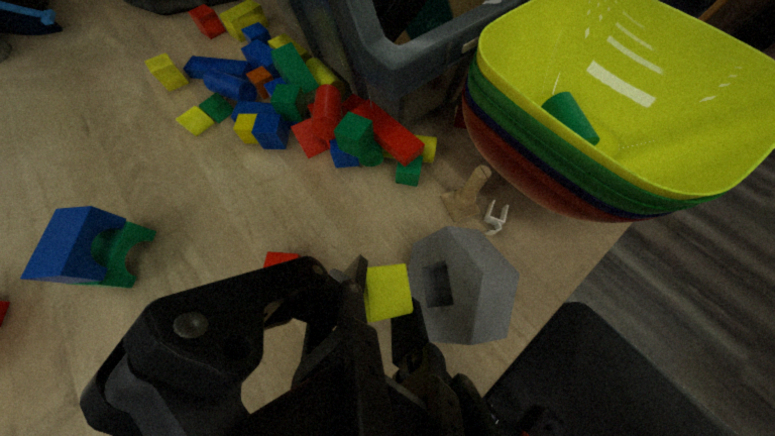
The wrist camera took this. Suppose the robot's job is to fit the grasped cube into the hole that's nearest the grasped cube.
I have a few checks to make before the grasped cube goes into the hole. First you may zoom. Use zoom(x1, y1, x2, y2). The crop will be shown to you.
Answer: zoom(350, 190, 500, 340)
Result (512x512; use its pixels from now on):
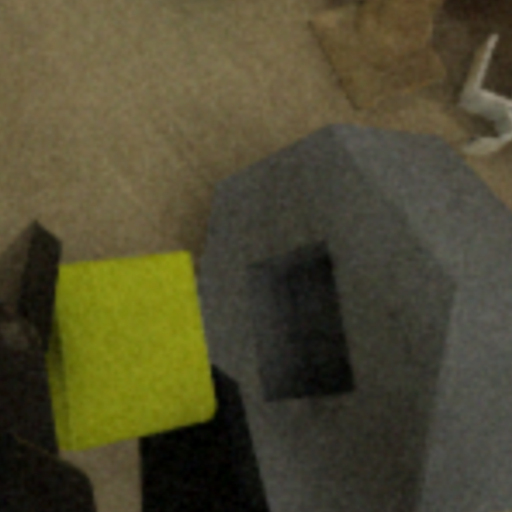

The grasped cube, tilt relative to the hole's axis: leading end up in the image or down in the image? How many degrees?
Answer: up, 6°

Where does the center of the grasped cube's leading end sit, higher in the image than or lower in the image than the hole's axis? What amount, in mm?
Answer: lower, 2.0 mm

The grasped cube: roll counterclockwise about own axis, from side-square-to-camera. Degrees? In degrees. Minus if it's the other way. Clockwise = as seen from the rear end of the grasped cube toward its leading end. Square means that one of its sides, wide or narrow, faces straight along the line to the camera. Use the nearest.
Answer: -1

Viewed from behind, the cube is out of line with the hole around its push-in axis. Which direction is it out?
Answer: Clockwise

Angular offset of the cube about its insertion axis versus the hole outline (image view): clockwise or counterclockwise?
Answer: clockwise

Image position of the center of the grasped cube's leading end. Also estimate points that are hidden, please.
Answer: (164, 336)

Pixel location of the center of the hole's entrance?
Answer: (294, 323)

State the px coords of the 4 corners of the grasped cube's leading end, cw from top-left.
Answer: (119, 270), (191, 250), (220, 418), (140, 415)

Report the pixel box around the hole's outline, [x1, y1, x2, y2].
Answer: [243, 238, 355, 402]

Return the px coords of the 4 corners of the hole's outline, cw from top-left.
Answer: (243, 267), (327, 238), (355, 391), (263, 402)

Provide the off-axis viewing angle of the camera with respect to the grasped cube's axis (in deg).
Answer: 59°

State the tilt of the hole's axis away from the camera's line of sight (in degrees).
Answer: 50°

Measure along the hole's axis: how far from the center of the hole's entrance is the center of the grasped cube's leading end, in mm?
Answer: 33.2 mm

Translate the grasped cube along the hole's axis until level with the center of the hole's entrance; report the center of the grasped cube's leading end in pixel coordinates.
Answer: (295, 332)

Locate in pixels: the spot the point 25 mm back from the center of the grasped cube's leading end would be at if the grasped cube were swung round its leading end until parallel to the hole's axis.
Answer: (48, 340)

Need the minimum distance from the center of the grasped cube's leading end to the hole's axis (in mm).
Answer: 2.0 mm
